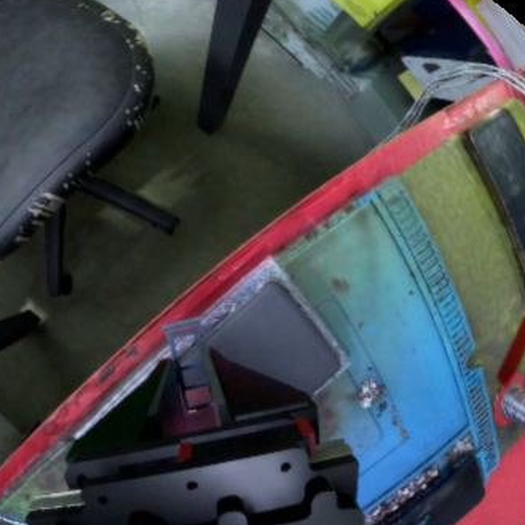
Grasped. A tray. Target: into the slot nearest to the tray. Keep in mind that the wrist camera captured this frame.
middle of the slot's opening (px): [204, 407]
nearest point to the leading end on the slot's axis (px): [203, 405]
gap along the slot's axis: 0.8 mm
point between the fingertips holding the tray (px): [194, 378]
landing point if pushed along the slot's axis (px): [201, 409]
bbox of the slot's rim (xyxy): [188, 401, 220, 412]
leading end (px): [200, 408]
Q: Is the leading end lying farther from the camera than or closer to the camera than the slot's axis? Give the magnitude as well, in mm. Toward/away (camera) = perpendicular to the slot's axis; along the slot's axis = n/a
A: closer, 1.8 mm
